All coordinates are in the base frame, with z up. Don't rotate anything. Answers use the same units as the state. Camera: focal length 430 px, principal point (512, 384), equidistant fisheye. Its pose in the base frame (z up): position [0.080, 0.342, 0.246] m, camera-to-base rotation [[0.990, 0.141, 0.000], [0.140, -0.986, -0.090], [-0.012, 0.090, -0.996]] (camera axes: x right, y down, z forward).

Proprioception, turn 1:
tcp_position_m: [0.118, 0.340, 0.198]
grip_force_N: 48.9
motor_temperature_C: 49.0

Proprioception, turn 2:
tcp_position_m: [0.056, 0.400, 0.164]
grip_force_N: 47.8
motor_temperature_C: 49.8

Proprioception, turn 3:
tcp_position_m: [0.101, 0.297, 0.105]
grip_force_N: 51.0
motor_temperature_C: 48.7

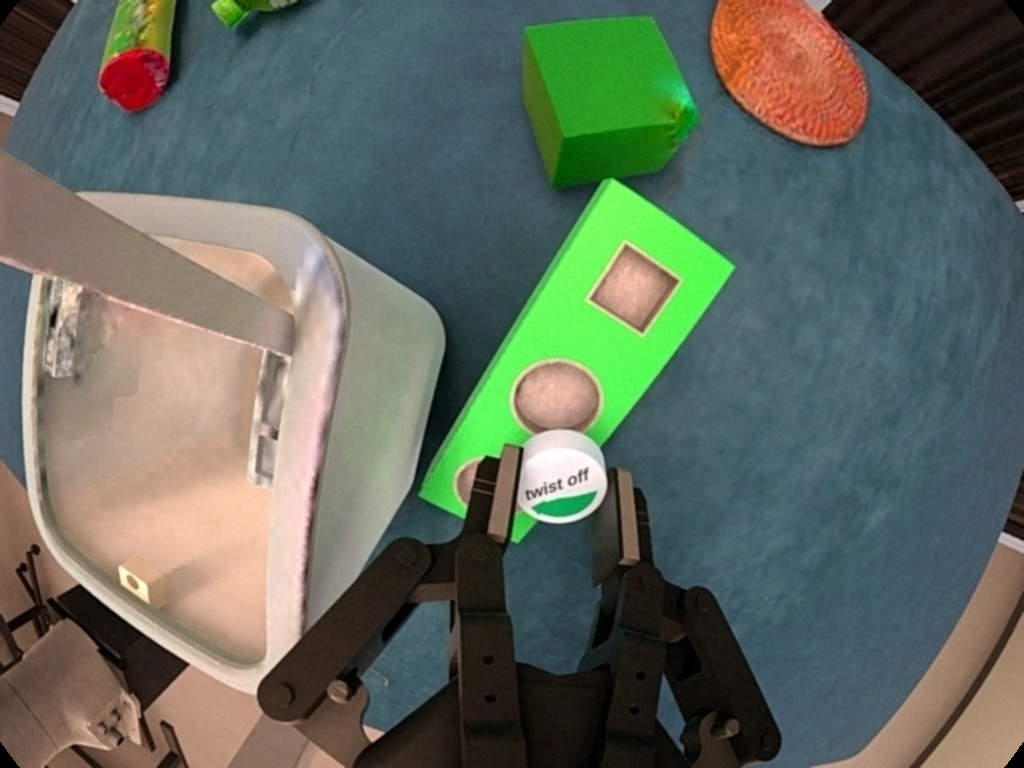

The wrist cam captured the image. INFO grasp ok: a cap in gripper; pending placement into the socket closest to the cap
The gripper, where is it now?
[0.101, 0.297, 0.105]

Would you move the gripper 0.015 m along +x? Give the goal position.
[0.116, 0.297, 0.105]

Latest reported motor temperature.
48.7 C
